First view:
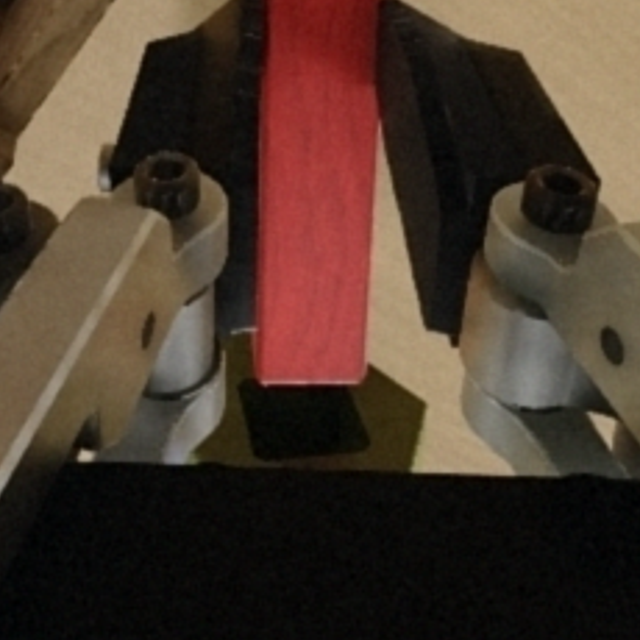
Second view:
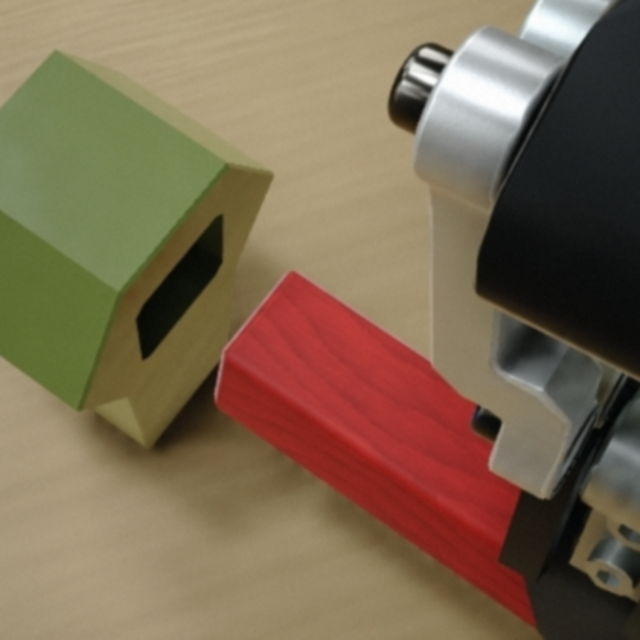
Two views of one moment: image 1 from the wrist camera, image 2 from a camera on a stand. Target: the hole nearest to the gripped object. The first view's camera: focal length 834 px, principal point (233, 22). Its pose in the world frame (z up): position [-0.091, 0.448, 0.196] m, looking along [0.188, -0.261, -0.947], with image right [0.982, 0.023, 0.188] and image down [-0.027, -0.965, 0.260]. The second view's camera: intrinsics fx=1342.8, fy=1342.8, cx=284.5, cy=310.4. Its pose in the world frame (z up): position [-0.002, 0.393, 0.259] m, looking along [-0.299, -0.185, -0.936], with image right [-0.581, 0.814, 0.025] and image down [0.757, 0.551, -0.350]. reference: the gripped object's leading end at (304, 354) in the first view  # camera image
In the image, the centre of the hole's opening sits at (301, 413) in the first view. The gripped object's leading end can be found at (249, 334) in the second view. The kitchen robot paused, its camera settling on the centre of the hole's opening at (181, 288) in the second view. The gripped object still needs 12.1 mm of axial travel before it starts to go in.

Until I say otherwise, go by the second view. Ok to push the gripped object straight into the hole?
Not yet. Roll the gripped object 6.4 deg counterclockwise, as seen from its back end. Then push it straight in.

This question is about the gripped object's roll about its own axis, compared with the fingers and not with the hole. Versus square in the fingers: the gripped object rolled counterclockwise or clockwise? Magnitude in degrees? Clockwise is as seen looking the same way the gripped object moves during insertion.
4.6 deg counterclockwise

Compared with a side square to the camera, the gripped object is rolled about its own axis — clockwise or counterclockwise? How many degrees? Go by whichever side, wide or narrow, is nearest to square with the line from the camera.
24.3 deg clockwise
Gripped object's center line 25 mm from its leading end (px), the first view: (309, 222)
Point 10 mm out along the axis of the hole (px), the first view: (303, 364)
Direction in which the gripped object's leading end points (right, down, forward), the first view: [-0.01, 0.97, 0.25]
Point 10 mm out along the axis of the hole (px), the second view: (237, 326)
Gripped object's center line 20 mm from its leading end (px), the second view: (364, 413)
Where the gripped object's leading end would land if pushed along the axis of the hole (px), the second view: (181, 288)
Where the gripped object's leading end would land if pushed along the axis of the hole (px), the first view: (301, 413)

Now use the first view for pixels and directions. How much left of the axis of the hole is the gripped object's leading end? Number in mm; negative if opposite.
-0.1
